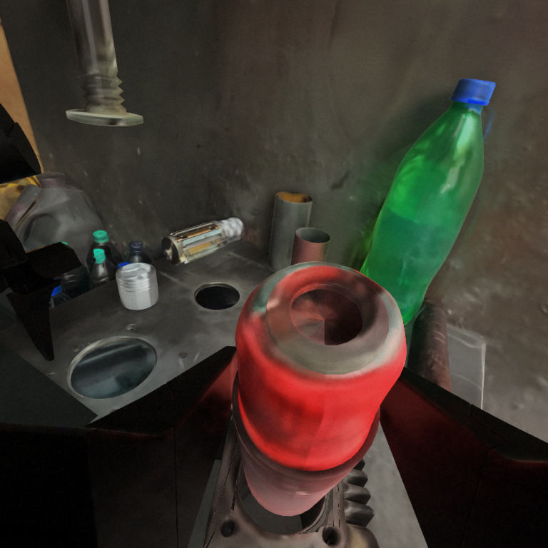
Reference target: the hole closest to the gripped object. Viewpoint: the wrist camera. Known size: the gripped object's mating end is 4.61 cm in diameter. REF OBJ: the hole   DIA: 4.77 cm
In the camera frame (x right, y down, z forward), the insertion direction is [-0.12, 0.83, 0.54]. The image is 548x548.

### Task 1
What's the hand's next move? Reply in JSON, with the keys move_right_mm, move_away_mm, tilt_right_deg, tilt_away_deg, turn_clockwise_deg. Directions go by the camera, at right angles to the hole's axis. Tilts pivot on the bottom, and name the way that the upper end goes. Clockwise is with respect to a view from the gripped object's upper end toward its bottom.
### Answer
{"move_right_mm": 0.0, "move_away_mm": -4.9, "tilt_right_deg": 0, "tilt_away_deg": 14, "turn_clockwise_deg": 0}
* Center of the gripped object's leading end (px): [286, 462]
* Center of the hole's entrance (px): [281, 479]
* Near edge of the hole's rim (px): [267, 530]
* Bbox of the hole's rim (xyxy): [238, 436, 324, 533]
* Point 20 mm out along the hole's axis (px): [286, 461]
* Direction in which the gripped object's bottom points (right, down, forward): [-0.03, 0.69, 0.72]
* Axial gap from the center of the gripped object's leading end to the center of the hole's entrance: 0.9 cm
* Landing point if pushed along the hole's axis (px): [284, 470]
